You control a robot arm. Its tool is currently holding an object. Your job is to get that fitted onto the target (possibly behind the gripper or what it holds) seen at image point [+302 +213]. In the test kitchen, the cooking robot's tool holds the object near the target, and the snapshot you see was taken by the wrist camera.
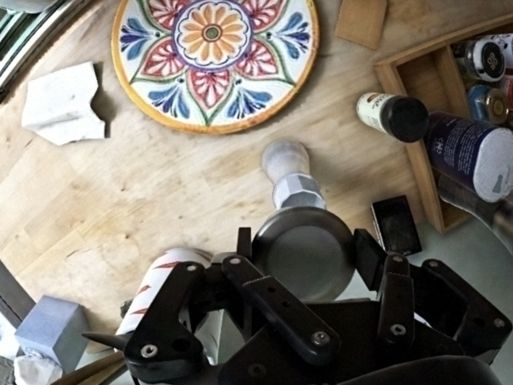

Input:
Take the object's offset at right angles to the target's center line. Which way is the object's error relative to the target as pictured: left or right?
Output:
Left
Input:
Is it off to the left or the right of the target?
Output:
left
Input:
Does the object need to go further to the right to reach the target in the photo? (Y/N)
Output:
Y
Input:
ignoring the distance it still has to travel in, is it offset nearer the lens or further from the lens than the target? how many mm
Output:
further from the lens, 5.9 mm
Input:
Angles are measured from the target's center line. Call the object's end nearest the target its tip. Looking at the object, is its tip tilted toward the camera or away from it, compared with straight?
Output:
away
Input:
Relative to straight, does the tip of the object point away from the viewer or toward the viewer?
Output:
away
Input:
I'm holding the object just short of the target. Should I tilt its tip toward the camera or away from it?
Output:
Toward the camera.
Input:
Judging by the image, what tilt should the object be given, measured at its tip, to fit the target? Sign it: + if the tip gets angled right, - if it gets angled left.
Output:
5°
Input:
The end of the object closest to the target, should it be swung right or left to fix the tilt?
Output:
It should be swung right.
